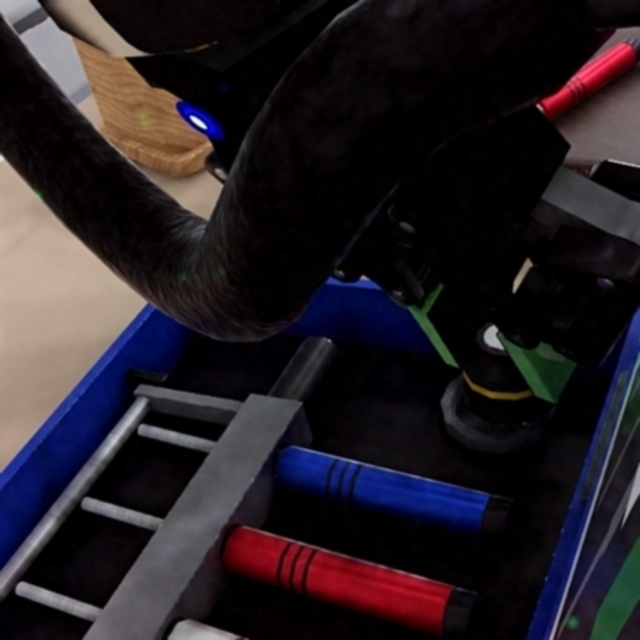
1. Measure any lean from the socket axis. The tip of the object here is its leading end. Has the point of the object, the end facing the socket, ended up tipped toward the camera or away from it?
Toward the camera

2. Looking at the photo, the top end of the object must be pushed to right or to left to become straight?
left

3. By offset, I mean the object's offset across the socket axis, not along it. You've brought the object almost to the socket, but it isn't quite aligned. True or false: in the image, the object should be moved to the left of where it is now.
True

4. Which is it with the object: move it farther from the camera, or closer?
Move it farther from the camera, 6.0 mm.
